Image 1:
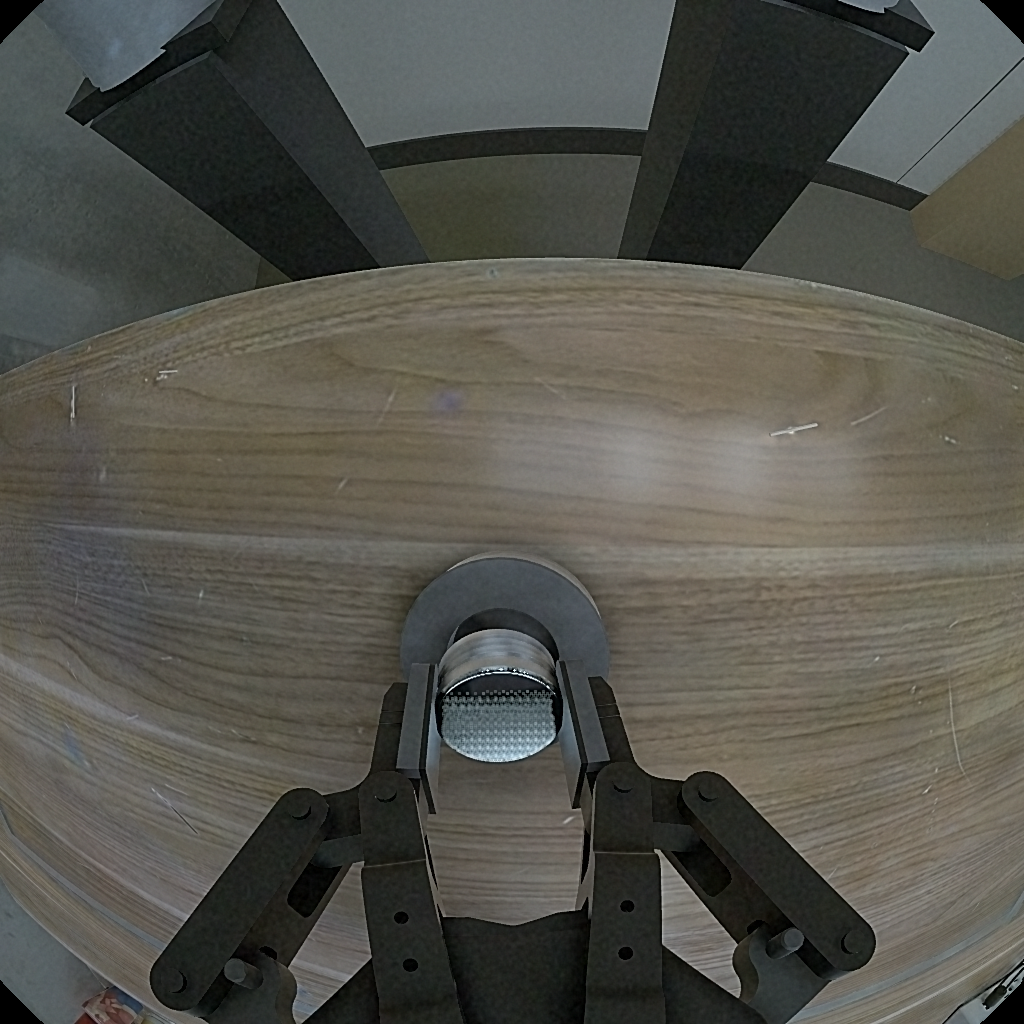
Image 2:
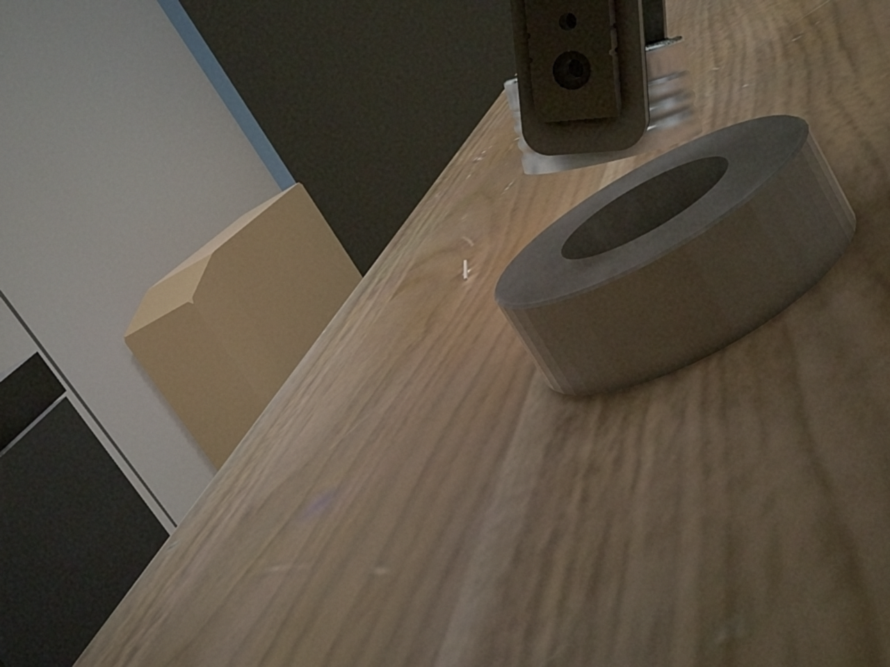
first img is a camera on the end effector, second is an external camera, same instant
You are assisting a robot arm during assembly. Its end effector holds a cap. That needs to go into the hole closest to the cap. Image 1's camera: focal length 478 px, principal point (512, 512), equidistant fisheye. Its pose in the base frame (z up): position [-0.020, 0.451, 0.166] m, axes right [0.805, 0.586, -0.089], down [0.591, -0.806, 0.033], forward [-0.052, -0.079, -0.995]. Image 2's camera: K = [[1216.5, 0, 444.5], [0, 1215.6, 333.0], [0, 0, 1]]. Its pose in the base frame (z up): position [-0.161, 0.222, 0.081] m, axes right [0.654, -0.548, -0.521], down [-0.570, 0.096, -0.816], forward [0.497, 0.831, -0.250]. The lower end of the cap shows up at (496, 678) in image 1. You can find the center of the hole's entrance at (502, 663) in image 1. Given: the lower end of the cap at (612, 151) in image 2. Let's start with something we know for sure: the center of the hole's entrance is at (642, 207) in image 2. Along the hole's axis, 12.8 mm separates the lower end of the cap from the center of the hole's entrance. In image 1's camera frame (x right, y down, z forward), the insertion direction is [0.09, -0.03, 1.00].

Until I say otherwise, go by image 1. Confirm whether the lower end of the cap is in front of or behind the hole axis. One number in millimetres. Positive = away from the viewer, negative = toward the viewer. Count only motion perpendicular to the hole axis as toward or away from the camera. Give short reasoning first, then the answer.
Image 1: leading end at (496, 678), hole at (502, 663)
Image 2: leading end at (612, 151), hole at (642, 207)
Let g be the gap along the axis, d the offset away from image 1's camera, and s the offset to the right in image 1
s ≈ -0.1 mm
In image 1 it looks 4.9 mm out along the axis: 0.36 g + 0.93 d = 4.9
In image 2 it looks 12.4 mm out along the axis: 0.97 g - 0.12 d + 0.22 s = 12.4
Solving: g = 12.8 mm, d = 0.3 mm
Final answer: 0.3
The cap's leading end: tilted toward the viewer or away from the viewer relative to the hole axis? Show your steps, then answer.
Leading end at (496, 678)
10 mm back along its center line: (498, 700)
If it were straight, that would be at (492, 691)
The difference has a component of 7.0 px away from the viewer
At about 3.19 px/mm, that's 7.0 / 3.19 = 2.2 mm
Its tail end leans asin(2.2 / 10) = 13° that way, so its leading end points toward the viewer
Final answer: Toward
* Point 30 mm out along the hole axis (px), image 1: (489, 701)
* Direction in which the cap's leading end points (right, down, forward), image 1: [-0.06, -0.31, 0.95]
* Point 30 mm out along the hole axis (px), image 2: (567, 75)
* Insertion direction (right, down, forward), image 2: [0.52, 0.82, 0.25]
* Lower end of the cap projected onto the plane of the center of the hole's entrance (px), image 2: (643, 206)
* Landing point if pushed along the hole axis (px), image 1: (501, 664)
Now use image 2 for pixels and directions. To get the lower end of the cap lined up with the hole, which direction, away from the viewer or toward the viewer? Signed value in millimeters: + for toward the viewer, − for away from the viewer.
-0.2
